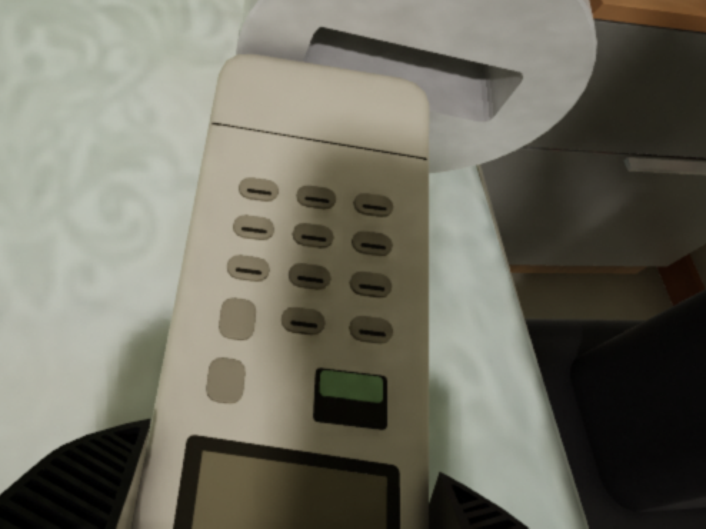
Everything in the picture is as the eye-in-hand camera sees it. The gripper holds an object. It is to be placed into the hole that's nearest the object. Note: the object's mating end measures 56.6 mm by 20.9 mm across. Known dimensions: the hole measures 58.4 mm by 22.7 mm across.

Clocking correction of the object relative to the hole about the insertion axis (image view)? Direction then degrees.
CW 6 deg
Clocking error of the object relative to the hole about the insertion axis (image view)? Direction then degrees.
CCW 6 deg
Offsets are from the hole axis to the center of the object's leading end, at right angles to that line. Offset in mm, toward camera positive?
-1.4 mm
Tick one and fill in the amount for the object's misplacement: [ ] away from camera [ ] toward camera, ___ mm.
Away from camera, 1.4 mm
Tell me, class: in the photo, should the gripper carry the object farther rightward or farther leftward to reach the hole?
It should carry it farther rightward.
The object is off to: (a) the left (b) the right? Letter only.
a
